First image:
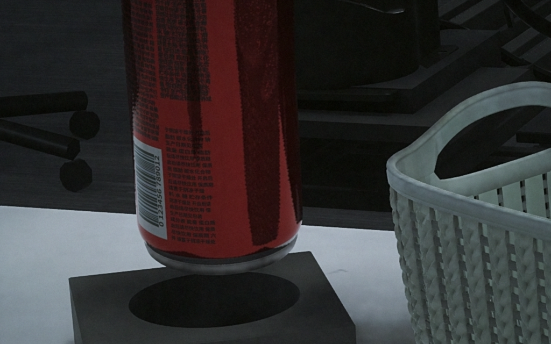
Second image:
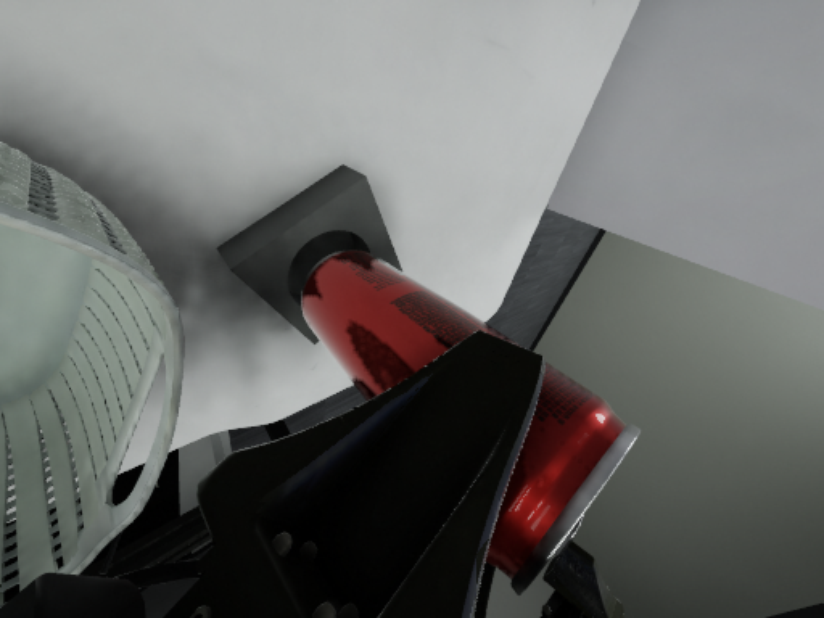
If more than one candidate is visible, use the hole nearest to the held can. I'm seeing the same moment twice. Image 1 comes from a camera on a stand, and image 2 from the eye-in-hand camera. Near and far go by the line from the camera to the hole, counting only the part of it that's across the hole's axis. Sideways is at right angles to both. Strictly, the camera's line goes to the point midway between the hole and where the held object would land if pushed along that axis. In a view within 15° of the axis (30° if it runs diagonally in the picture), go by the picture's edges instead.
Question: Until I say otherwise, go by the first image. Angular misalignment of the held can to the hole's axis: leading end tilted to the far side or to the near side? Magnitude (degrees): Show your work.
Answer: If it were straight, the held can would be seen about 73° from end-on
It's seen about 65° from end-on
Its rear end leans 73 - 65 = 8° to the near side, so its leading end points to the far side
So: 8 degrees to the far side

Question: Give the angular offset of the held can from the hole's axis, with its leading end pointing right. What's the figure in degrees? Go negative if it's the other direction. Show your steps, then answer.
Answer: Leading end at x=221, y=242
50 mm back along its center line: x=214, y=110
If it were straight, that would be at x=211, y=104
The difference has a component of 3.0 px right
At about 2.92 px/mm, that's 3.0 / 2.92 = 1.0 mm
Its rear end leans asin(1.0 / 50) = 1° that way, so its leading end points left
So: -1
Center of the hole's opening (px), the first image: x=214, y=298
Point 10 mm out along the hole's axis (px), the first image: x=212, y=271
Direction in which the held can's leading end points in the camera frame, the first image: [0.04, 0.92, 0.40]
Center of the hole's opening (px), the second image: x=333, y=274
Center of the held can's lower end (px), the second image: x=343, y=291
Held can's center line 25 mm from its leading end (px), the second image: x=363, y=309
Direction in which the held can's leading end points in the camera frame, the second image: [-0.60, -0.45, 0.66]
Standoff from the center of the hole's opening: 20.9 mm
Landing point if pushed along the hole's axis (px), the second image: x=327, y=275
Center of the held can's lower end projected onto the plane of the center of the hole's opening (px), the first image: x=225, y=299
